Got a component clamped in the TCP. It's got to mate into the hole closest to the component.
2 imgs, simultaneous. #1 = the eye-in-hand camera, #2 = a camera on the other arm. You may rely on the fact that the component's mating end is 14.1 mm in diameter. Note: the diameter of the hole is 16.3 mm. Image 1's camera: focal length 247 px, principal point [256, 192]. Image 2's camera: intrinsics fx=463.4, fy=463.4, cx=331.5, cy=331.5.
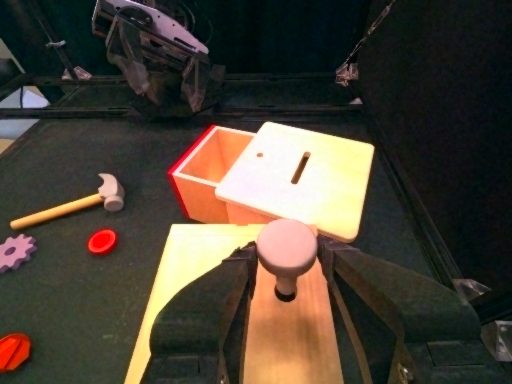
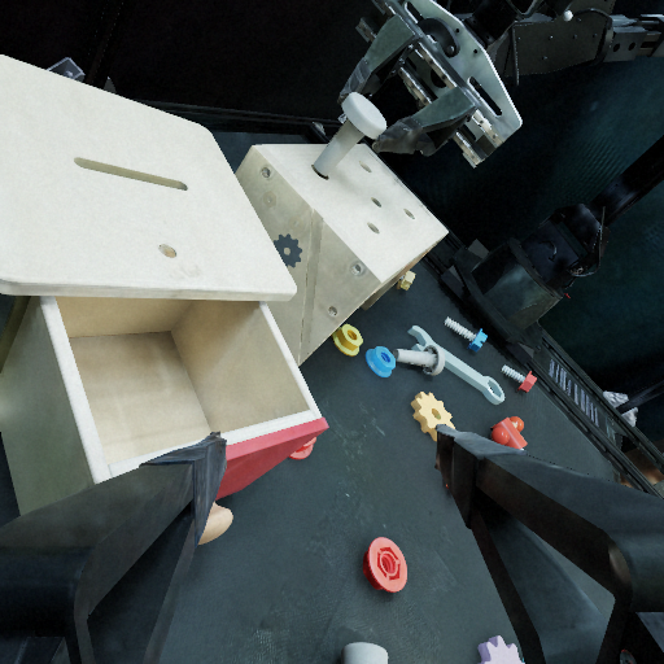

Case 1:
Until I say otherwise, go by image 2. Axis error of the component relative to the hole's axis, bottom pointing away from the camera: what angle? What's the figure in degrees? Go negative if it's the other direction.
4
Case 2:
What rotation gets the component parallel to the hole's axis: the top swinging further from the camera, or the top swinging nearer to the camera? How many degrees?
4° further
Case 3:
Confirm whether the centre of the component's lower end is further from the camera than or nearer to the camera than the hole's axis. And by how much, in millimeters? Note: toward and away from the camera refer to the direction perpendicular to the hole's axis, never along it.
2.1 mm nearer
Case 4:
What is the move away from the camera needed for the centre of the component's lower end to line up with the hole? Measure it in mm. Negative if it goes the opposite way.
2.1
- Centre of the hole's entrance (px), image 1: [285, 290]
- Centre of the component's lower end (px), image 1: [286, 285]
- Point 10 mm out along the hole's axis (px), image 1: [286, 284]
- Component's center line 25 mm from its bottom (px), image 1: [286, 268]
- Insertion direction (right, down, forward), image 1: [0.03, 0.67, 0.75]
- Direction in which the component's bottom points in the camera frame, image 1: [0.08, 0.71, 0.70]
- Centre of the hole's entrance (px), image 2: [320, 172]
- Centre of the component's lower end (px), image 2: [320, 169]
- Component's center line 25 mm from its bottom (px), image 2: [341, 144]
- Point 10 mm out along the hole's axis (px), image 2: [328, 161]
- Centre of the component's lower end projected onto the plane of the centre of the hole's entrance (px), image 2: [318, 172]
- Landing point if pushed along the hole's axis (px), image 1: [285, 286]
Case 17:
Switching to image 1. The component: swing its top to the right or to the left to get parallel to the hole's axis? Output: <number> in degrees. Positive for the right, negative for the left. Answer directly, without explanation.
4
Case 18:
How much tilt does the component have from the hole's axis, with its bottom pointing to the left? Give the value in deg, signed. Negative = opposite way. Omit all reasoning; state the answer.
-4
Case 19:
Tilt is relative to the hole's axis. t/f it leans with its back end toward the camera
false
